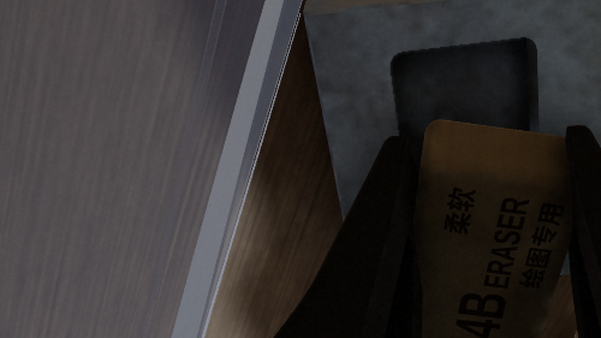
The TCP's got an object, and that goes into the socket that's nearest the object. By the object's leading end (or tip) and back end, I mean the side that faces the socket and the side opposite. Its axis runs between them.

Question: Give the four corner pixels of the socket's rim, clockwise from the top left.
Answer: [388, 53], [536, 35], [541, 229], [414, 248]
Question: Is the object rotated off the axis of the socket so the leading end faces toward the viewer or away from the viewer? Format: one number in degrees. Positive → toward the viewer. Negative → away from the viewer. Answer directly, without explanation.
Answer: 5
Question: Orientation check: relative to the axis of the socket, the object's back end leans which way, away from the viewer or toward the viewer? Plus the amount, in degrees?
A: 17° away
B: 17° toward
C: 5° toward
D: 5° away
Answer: D
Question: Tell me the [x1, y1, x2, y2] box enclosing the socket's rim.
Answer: [388, 35, 541, 248]
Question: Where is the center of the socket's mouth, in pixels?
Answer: [471, 149]
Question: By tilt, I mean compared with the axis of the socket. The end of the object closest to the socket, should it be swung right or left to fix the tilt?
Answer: It should be swung left.
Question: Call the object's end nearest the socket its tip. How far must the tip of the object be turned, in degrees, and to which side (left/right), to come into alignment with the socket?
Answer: 12 degrees, left
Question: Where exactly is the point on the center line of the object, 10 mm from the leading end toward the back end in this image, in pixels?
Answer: [485, 255]
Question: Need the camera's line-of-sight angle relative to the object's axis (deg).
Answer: 39
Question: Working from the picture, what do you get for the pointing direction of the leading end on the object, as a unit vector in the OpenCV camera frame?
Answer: [0.02, -0.59, 0.80]
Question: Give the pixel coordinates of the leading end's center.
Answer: [485, 217]
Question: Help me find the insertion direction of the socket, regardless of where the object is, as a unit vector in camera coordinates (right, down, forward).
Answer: [-0.15, -0.47, 0.87]
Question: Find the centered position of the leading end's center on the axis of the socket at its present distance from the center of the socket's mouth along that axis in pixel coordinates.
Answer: [482, 178]
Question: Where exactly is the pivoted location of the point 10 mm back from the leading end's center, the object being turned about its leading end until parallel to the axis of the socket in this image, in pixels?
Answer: [495, 248]
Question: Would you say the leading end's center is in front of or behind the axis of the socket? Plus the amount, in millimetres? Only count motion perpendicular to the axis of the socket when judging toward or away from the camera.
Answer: 8 mm behind
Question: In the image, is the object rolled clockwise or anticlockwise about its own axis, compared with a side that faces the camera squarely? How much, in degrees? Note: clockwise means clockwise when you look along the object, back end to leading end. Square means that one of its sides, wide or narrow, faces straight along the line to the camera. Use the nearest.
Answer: 9° clockwise
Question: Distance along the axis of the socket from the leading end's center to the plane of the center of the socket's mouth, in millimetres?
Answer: 12 mm
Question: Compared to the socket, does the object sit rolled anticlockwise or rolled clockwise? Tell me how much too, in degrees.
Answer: 12° clockwise
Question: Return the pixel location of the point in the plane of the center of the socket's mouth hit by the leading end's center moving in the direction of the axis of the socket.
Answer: [474, 185]
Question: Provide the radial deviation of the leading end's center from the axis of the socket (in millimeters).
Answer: 8
